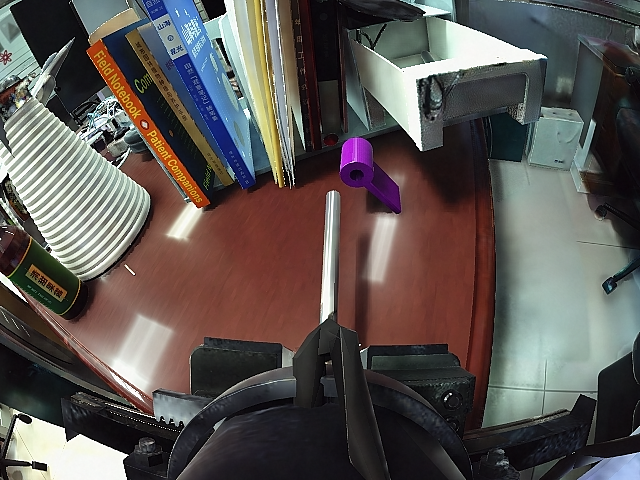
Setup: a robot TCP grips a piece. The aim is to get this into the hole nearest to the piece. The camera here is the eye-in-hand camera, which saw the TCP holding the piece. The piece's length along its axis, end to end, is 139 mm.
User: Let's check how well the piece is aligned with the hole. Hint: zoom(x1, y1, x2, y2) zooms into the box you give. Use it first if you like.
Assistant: zoom(290, 140, 390, 240)
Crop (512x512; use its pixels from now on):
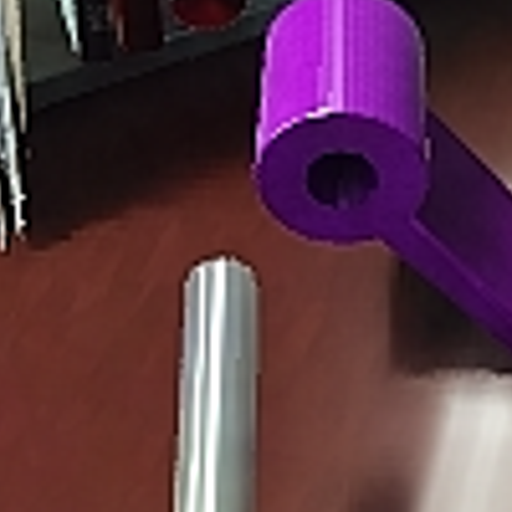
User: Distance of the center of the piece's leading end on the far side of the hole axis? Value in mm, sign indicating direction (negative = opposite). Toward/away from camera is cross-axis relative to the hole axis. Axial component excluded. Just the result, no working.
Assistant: -0.4
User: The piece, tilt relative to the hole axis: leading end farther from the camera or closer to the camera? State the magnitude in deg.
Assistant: closer, 6°
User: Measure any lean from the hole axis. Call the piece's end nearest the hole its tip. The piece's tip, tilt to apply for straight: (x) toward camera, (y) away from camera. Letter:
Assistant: y
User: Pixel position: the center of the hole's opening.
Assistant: [341, 180]
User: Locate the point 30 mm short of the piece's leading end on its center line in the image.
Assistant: [216, 449]
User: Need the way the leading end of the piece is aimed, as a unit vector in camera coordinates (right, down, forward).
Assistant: [0.05, -0.85, 0.53]
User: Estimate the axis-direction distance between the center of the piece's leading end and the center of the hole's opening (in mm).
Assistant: 22.6 mm
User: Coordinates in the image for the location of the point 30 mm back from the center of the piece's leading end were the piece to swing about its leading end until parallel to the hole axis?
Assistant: [204, 434]
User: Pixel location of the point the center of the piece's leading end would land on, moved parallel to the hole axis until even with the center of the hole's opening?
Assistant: [233, 170]
